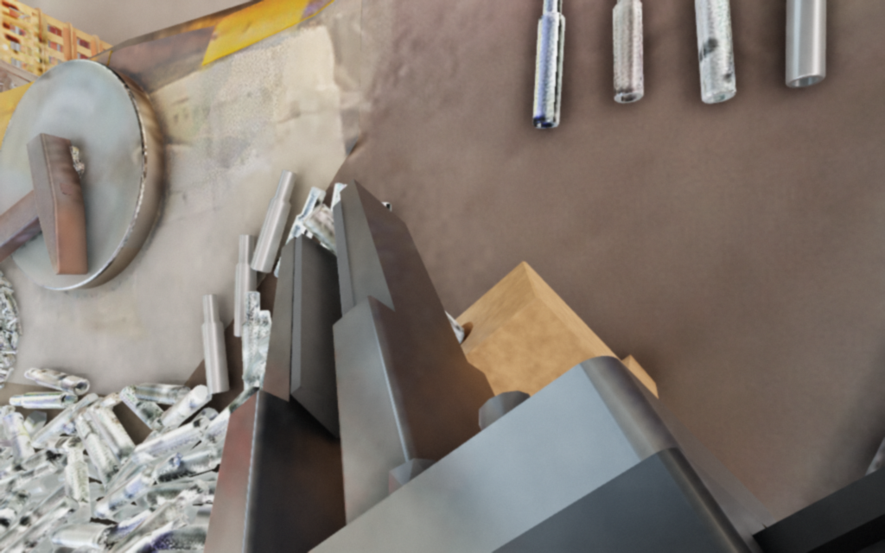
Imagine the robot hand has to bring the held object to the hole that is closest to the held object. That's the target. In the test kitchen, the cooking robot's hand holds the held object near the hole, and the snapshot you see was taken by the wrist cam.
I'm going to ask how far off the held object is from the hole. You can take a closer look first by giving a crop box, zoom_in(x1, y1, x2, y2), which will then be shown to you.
zoom_in(400, 290, 500, 390)
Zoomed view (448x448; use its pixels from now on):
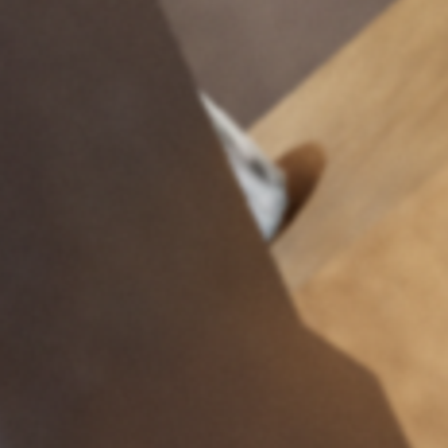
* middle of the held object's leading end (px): [227, 240]
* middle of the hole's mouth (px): [259, 212]
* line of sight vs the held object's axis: 66°
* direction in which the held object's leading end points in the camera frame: [0.67, 0.67, 0.31]
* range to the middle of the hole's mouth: 11.2 cm
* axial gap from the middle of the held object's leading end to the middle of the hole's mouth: 1.2 mm
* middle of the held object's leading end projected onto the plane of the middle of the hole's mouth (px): [243, 255]
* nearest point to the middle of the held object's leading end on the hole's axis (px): [244, 198]
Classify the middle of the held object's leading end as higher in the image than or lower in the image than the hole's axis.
lower
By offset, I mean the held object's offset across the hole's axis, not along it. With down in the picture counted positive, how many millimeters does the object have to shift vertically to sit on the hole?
-2.2 mm
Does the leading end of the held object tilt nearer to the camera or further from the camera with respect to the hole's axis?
further
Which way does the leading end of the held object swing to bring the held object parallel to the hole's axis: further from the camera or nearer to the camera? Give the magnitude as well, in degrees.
nearer, 6°
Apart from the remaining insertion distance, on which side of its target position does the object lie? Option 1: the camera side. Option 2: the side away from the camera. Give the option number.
1
